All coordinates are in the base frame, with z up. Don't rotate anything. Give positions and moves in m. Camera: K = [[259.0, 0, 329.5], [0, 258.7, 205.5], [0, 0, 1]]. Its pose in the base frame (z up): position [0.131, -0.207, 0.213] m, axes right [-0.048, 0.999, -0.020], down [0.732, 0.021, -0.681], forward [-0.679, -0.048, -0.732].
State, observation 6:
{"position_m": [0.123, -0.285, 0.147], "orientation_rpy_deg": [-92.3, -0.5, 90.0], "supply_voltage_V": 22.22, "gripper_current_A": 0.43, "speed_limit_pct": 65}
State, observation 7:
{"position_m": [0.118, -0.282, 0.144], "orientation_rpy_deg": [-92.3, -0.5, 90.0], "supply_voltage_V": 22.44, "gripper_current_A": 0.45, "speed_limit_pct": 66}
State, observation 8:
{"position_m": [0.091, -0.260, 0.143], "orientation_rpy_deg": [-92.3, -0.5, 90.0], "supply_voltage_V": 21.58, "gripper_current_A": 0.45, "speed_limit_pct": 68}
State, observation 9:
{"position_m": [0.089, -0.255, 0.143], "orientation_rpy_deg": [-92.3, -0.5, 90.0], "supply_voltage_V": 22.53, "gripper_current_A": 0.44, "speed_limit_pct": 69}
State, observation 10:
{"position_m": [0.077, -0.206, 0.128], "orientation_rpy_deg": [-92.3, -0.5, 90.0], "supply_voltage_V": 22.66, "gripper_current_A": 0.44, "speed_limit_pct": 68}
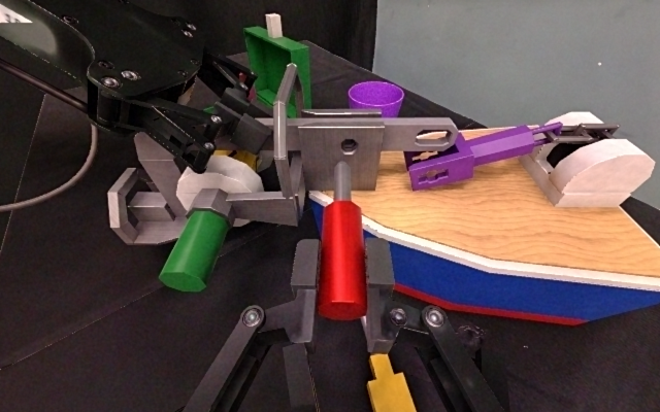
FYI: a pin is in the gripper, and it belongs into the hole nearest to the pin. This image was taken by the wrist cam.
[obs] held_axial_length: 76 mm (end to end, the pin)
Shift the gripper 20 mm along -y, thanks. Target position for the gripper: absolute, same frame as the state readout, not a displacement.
[0.077, -0.226, 0.128]
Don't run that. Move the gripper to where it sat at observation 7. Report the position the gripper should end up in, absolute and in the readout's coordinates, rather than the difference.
[0.118, -0.282, 0.144]
